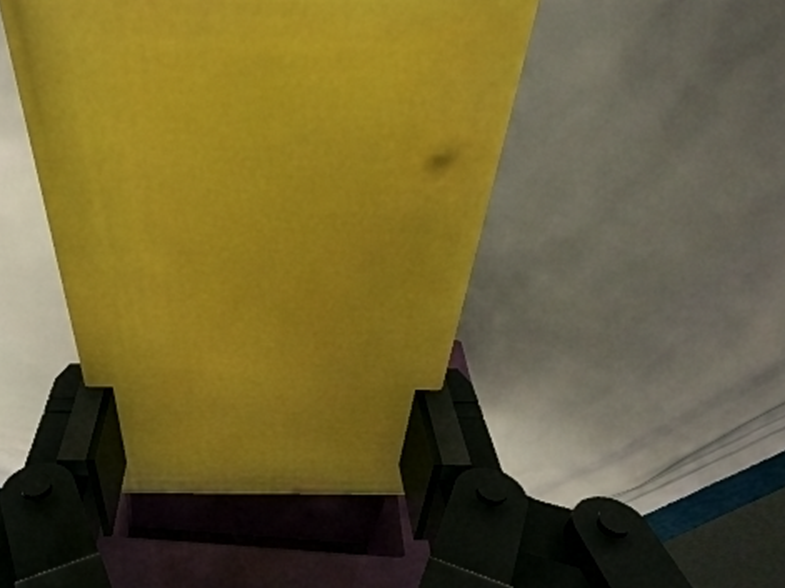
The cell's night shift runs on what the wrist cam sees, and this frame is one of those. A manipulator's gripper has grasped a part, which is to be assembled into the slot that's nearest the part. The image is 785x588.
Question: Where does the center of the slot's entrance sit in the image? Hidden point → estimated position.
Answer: [258, 501]
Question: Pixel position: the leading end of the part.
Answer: [262, 456]
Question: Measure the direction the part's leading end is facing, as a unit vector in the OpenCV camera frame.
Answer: [-0.01, 0.74, 0.68]
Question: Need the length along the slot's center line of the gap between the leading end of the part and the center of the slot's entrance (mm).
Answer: 13.4 mm
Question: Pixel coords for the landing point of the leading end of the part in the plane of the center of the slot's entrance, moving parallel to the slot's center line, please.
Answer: [258, 489]
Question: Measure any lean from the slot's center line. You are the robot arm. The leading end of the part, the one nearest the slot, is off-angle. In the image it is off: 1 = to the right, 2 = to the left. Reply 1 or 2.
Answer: 1
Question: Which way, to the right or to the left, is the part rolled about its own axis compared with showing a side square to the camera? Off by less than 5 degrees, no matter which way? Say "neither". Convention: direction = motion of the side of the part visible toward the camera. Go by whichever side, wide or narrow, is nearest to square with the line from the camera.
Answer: neither
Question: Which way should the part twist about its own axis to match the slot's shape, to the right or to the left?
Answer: Left
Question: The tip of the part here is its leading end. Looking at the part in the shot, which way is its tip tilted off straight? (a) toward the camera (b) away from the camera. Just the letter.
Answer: a
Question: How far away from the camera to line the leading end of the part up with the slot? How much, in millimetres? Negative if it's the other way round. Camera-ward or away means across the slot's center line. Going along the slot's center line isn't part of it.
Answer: -3.9
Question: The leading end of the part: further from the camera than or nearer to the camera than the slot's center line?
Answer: Further
